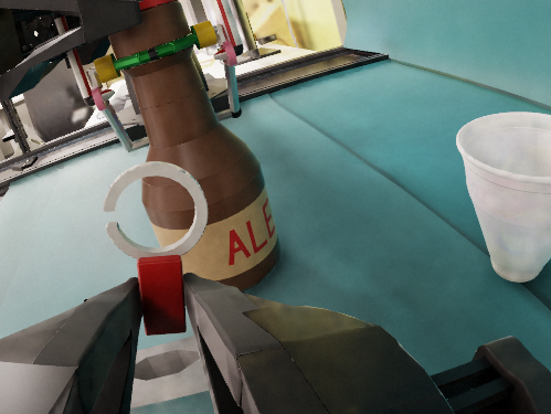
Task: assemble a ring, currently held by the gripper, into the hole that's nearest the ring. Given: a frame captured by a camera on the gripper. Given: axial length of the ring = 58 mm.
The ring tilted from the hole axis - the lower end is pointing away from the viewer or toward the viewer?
Toward

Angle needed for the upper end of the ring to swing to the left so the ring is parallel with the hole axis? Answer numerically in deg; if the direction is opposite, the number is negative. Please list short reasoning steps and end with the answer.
Lower end at (165, 326)
50 mm back along its center line: (153, 188)
If it were straight, that would be at (108, 203)
The difference has a component of 47.3 px to the right
At about 3.41 px/mm, that's 47.3 / 3.41 = 13.9 mm
Its upper end leans asin(13.9 / 50) = 16° that way, so its lower end points to the left
Final answer: 16
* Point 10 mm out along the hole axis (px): (152, 347)
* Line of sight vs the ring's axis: 54 deg
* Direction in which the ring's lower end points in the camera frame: [0.07, 0.95, 0.31]

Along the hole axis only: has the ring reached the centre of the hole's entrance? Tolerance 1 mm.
No
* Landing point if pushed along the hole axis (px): (182, 360)
